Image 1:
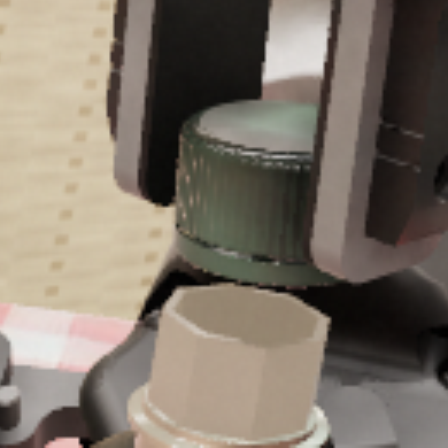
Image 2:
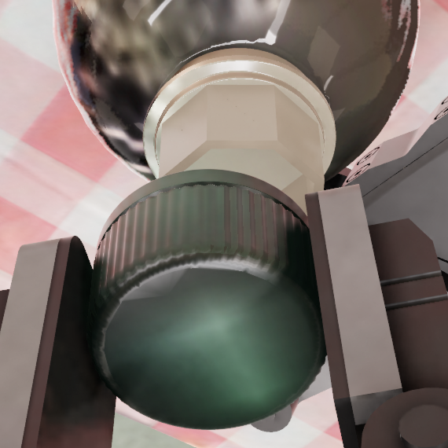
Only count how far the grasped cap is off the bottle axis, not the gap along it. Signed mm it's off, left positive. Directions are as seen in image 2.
4.4 mm
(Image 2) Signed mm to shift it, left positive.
-4.4 mm
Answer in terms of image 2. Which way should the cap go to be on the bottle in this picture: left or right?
right
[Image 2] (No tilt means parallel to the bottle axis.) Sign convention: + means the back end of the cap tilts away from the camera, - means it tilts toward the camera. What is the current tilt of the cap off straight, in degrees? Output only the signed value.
-5
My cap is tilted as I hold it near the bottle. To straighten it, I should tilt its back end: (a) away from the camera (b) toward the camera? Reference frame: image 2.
a
